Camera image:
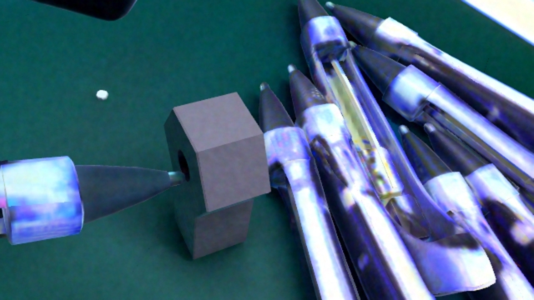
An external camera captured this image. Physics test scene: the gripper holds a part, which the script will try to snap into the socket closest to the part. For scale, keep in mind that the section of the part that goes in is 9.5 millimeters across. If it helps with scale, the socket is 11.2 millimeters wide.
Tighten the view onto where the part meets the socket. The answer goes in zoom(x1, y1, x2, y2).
zoom(70, 110, 220, 260)
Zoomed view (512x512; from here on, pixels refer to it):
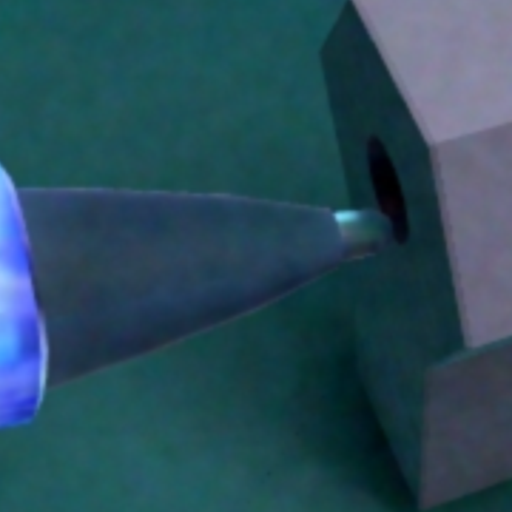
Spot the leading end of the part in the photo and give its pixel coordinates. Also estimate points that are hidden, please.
[388, 228]
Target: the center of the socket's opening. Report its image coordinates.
[387, 190]
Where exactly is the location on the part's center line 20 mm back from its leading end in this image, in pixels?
[174, 269]
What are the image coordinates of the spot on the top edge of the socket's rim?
[370, 134]
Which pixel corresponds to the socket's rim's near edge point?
[400, 185]
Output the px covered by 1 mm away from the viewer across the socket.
2.4
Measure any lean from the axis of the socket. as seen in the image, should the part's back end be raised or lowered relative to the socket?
it should be lowered.
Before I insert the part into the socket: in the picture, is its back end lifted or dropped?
Lifted
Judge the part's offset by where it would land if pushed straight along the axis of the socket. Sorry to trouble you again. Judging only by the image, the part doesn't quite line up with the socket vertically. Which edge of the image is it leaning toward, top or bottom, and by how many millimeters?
Bottom, 3.5 mm
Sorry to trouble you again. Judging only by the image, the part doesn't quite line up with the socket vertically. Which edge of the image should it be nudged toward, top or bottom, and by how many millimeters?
Top, 3.5 mm
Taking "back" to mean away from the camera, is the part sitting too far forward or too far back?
too far forward
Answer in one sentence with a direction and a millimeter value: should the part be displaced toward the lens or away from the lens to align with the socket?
It should be displaced 6.8 mm away from the lens.
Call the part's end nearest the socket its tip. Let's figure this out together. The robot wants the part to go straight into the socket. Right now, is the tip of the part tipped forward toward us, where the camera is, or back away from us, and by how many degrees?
Back away from us, 8 degrees.
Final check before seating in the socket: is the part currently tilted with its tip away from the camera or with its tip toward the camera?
It is tilted with its tip 8° away from the camera.
